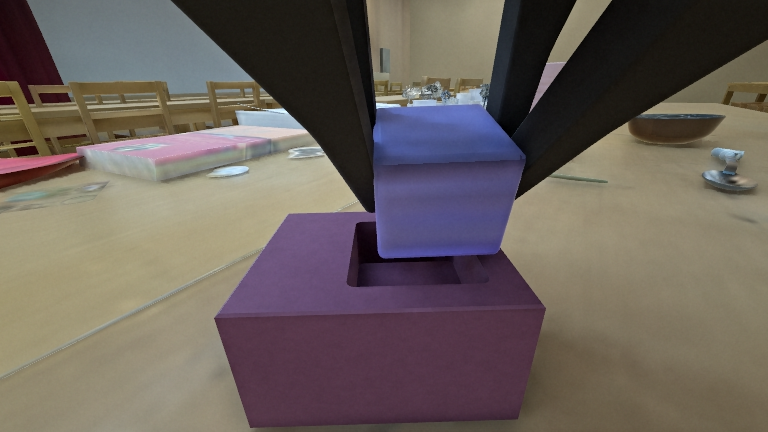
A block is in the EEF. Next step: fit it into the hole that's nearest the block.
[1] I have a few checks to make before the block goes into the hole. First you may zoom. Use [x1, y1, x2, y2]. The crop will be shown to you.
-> [230, 20, 590, 380]
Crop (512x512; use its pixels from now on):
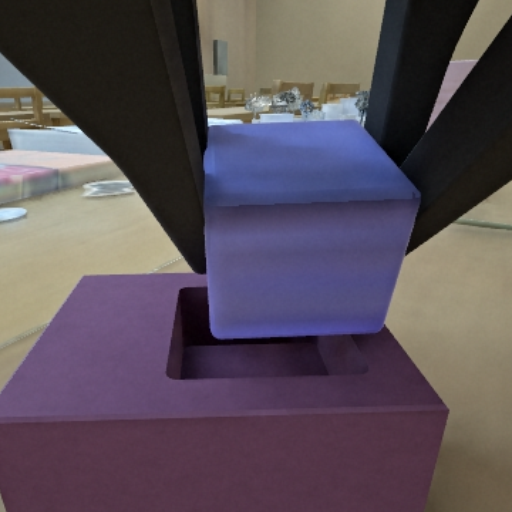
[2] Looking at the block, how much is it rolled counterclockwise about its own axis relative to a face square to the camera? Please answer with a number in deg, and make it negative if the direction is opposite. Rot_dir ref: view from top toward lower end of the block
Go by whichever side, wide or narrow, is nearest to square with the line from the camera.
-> 11
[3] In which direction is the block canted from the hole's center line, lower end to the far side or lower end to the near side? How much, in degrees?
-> 15° to the far side
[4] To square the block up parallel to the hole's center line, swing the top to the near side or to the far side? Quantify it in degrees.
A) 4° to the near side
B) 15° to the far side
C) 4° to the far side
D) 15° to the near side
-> B
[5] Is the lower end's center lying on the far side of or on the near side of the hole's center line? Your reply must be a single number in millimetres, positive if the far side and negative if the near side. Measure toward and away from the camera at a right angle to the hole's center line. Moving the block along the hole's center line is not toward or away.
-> 5
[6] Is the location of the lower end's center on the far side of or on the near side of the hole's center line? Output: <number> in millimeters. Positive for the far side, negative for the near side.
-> 5
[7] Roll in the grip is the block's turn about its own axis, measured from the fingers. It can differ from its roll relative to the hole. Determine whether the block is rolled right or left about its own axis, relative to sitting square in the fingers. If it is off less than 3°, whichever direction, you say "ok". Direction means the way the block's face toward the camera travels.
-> ok
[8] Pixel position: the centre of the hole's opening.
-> (257, 322)
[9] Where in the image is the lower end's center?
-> (284, 283)
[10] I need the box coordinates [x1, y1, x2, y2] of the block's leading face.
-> [209, 237, 383, 344]
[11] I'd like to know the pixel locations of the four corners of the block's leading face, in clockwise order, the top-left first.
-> (209, 242), (338, 237), (383, 337), (211, 344)
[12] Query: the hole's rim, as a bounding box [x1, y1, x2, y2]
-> [164, 283, 373, 380]
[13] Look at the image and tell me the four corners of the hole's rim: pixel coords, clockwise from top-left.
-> (179, 287), (320, 283), (373, 374), (164, 380)
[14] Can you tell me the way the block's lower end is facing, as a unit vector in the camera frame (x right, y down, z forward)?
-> [0.03, 0.78, 0.62]
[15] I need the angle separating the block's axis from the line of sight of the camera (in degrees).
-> 51
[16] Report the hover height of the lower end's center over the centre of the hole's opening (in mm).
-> 6
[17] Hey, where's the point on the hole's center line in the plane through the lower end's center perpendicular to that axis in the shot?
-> (258, 293)
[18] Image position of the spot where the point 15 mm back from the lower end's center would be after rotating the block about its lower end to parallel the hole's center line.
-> (287, 206)
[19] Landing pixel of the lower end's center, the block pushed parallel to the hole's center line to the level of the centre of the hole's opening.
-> (282, 310)
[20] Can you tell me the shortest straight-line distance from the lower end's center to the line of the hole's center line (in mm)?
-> 7
